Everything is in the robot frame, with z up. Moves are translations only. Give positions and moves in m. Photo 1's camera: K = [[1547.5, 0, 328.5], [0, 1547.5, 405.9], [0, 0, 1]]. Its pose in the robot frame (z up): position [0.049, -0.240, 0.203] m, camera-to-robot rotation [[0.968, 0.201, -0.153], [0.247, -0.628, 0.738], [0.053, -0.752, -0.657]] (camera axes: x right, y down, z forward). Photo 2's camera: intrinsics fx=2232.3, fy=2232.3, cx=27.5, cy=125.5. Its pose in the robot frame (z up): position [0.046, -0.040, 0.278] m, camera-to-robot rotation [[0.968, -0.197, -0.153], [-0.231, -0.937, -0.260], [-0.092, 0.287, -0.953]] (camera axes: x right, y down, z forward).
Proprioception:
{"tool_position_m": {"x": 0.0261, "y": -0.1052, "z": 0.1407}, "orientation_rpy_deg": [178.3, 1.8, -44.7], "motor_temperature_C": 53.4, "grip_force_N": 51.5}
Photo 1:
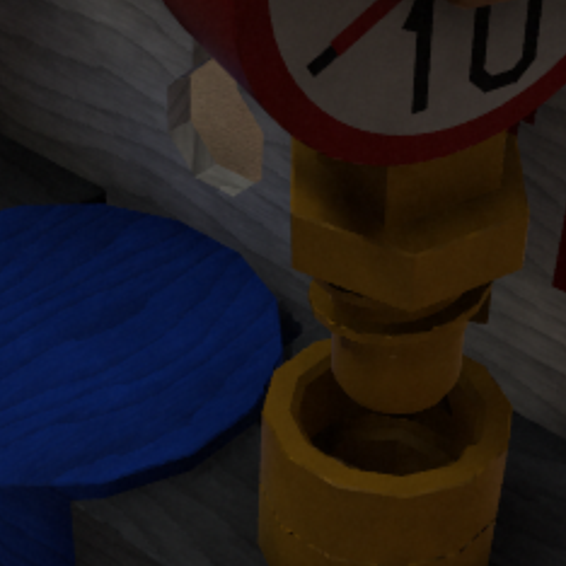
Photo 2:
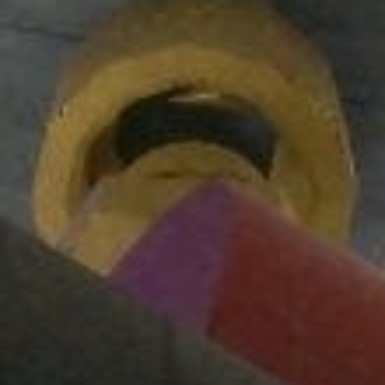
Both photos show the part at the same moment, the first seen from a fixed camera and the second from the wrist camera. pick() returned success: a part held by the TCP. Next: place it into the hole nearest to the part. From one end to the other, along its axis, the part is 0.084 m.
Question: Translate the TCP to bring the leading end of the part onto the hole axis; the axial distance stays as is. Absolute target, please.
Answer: {"x": 0.0258, "y": -0.1057, "z": 0.1407}
